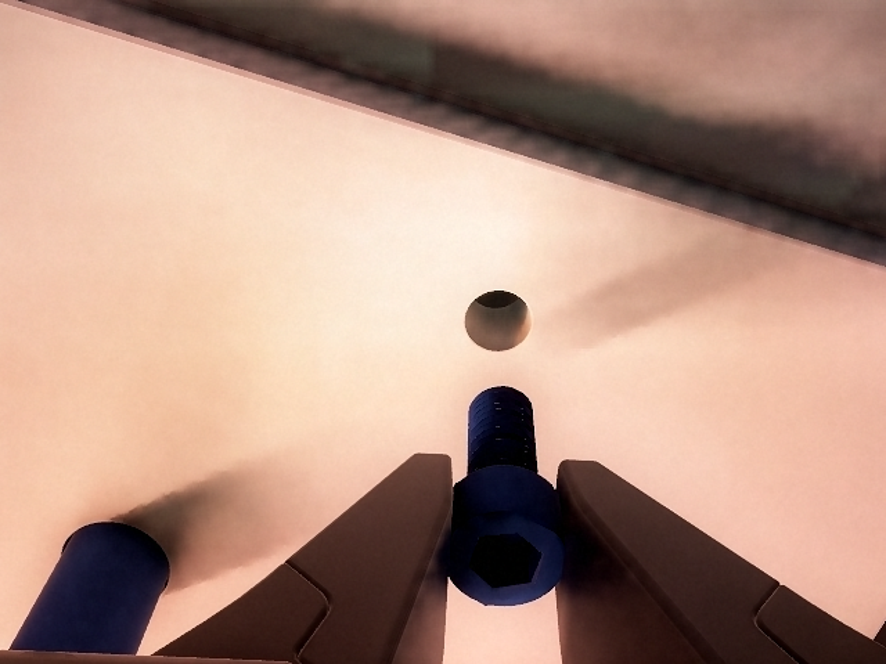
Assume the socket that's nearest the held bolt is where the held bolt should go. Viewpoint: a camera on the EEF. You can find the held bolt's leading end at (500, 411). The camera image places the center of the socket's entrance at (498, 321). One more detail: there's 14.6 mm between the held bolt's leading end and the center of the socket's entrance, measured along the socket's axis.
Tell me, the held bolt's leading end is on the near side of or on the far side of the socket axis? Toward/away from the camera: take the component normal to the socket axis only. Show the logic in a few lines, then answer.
Leading end at (500, 411), socket at (498, 321)
Gap along the axis ≈ 14.6 mm
Pushed straight in, it lands at (497, 356)
Its miss has a component of 35.1 px to the far side
Scale that way ≈ 6.48 px/mm
Offset = 35.1 / 6.48 = 5.4 mm
Answer: Far side

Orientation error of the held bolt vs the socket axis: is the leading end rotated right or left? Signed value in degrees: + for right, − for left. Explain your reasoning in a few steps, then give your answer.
Leading end at (500, 411)
20 mm back along its center line: (503, 509)
If it were straight, that would be at (505, 506)
The difference has a component of 2.6 px left
At about 9.27 px/mm, that's 2.6 / 9.27 = 0.3 mm
Its rear end leans asin(0.3 / 20) = 1° that way, so its leading end points right
Answer: 1
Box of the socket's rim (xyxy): [465, 291, 531, 350]
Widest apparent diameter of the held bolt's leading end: 65 px
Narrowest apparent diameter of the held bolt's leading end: 54 px
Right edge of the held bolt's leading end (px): (533, 409)
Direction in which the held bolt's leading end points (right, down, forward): [0.03, -0.46, 0.89]
